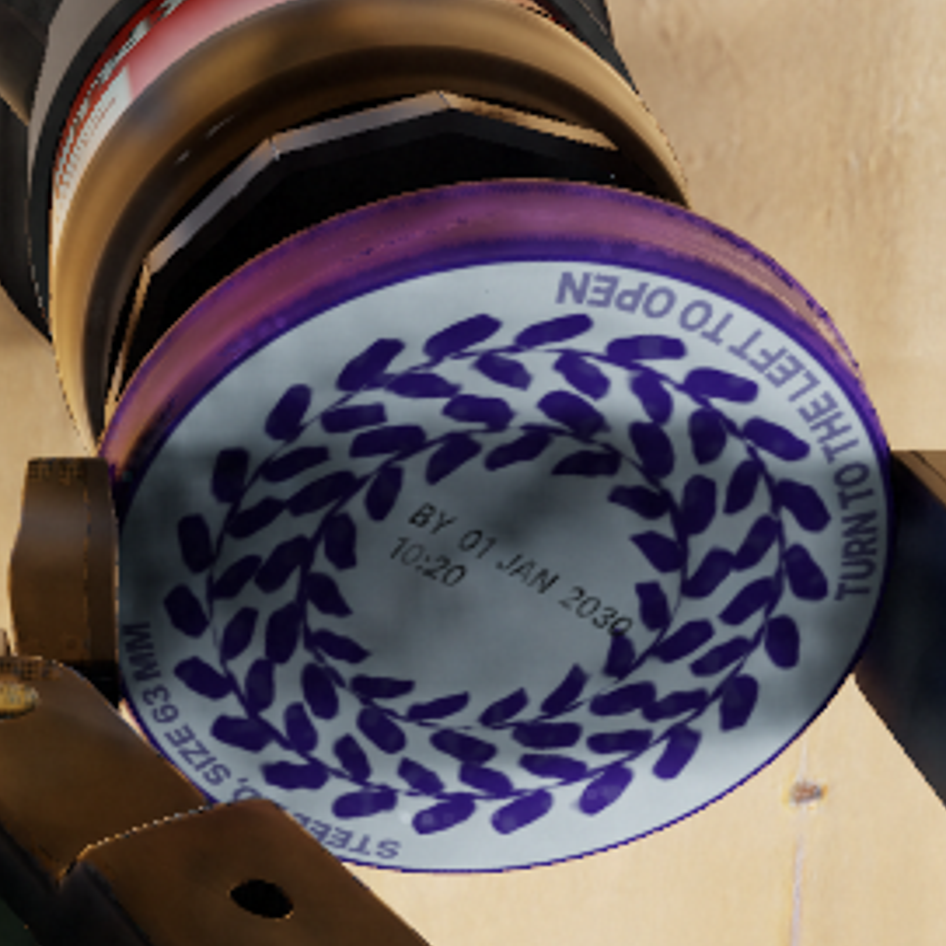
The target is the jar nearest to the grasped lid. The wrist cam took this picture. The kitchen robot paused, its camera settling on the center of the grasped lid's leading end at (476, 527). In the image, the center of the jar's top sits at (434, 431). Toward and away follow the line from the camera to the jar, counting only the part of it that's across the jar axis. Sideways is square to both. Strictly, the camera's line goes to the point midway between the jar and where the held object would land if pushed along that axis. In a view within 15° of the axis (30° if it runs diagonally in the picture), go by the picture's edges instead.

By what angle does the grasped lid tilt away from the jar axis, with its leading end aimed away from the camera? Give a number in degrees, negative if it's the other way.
-12

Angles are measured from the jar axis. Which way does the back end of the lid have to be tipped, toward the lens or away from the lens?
Toward the lens

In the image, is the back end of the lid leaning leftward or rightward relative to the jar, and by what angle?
Leftward, 5°

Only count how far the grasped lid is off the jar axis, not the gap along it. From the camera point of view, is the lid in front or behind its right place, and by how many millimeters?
Behind, 2.4 mm

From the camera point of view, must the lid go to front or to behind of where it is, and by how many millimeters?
To front, 2.4 mm

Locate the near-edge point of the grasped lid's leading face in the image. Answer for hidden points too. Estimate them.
(325, 215)

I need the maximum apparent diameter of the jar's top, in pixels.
652

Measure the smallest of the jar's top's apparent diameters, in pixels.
591

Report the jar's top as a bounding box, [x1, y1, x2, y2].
[110, 112, 759, 715]

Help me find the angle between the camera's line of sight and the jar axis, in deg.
24

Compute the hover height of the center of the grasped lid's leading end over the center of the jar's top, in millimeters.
16.4

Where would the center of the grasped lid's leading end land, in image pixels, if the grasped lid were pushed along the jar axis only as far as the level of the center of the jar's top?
(442, 453)

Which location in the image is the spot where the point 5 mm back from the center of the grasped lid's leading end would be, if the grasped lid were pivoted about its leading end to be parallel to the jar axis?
(487, 552)

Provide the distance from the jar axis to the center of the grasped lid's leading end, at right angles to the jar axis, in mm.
2.4

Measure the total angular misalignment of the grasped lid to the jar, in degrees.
13
